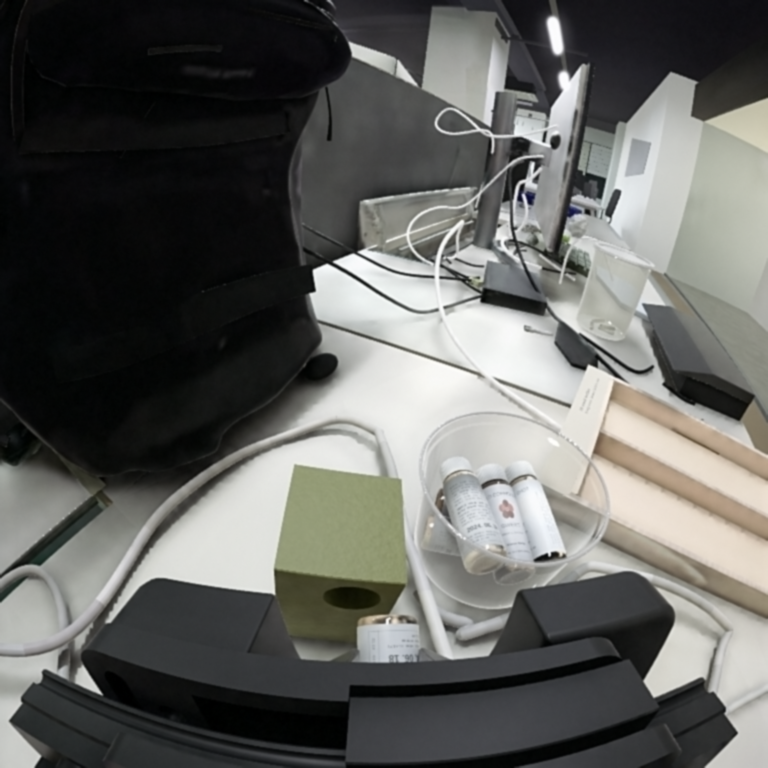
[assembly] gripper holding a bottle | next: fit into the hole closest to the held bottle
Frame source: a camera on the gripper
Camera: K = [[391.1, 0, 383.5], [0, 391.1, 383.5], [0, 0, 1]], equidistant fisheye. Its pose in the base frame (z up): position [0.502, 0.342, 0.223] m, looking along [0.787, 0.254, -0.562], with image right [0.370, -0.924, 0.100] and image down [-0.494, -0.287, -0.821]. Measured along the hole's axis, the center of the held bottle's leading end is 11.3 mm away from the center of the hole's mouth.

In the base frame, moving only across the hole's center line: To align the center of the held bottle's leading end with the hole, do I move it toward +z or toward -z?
-z

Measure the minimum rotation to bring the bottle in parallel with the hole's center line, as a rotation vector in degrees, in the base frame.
[-5, 12, -2]

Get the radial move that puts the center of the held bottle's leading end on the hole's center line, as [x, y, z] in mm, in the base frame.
[-5.4, 13.1, -7.1]

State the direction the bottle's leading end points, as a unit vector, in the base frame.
[0.88, 0.41, 0.23]

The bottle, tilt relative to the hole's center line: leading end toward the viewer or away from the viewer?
toward

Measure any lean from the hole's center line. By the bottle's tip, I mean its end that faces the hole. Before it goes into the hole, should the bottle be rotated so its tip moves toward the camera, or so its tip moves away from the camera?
It should be rotated so its tip moves away from the camera.

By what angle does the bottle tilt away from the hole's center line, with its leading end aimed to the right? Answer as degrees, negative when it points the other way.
-2

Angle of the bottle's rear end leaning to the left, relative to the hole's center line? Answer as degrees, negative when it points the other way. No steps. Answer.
-2

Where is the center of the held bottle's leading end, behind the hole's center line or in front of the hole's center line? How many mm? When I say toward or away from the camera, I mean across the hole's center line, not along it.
6.1 mm in front

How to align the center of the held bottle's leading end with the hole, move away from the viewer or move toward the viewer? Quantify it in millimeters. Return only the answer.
6.1 mm away

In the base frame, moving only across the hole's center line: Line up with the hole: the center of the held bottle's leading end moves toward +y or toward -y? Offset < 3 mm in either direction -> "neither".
+y
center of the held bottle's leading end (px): [387, 618]
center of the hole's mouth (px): [351, 598]
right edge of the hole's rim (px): [381, 599]
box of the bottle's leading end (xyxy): [357, 613, 417, 621]
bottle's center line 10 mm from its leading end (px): [388, 642]
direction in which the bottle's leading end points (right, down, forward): [-0.03, -0.74, 0.67]
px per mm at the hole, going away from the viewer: 0.9
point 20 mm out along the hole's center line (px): [350, 642]
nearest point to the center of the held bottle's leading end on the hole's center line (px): [350, 622]
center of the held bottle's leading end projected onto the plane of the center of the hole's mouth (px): [387, 593]
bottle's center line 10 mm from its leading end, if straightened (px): [388, 641]
